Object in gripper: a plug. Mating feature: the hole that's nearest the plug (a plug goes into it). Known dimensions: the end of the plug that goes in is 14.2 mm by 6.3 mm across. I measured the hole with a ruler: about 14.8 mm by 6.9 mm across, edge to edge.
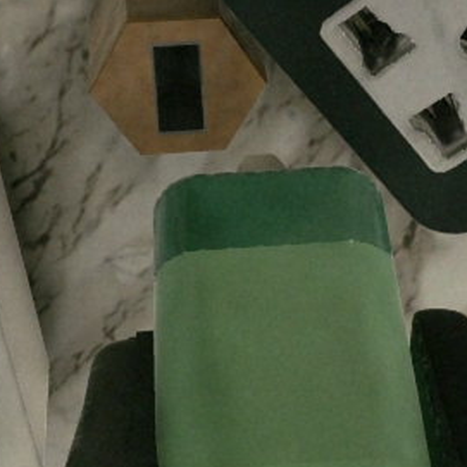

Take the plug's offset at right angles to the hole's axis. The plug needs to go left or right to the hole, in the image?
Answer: Left
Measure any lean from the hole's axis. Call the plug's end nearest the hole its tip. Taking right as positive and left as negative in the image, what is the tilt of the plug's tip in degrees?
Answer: 2°
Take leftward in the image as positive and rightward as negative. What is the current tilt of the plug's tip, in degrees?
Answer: -2°
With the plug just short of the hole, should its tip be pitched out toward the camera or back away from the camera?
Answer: Back away from the camera
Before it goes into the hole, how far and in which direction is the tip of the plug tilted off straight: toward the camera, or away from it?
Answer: 7° toward the camera
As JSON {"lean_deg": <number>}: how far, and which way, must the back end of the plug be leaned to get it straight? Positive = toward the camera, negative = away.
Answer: {"lean_deg": 7}
